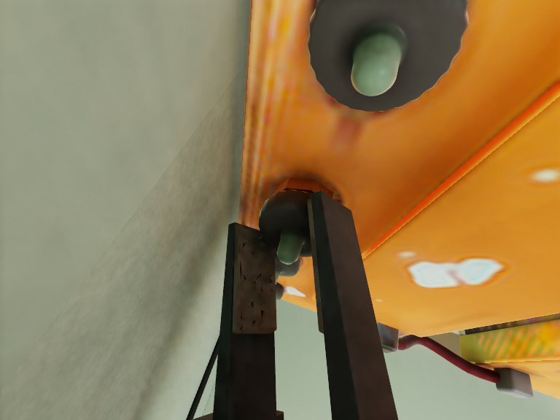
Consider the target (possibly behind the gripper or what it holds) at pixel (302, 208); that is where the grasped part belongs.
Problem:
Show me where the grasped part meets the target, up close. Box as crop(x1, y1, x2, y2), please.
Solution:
crop(240, 160, 370, 290)
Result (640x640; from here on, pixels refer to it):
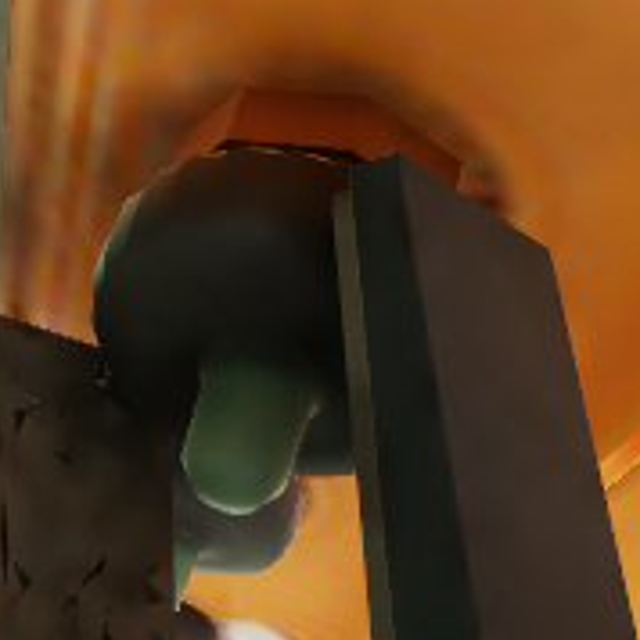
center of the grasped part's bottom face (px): (290, 287)
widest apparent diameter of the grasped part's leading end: 378 px
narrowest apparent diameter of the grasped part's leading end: 257 px
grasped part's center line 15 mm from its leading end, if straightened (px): (248, 421)
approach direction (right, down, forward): [0.29, -0.79, 0.54]
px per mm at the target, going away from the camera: 5.8
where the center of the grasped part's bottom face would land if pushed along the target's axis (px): (306, 238)
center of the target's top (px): (309, 239)
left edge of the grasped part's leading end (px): (113, 232)

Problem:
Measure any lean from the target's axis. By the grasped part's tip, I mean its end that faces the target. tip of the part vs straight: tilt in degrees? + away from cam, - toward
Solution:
+11°

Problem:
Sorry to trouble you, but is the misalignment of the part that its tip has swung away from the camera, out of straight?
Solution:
Yes
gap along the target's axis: 6 mm

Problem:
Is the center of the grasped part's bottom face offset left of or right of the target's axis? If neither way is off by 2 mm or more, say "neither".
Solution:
neither
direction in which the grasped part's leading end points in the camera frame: [0.27, -0.67, 0.69]
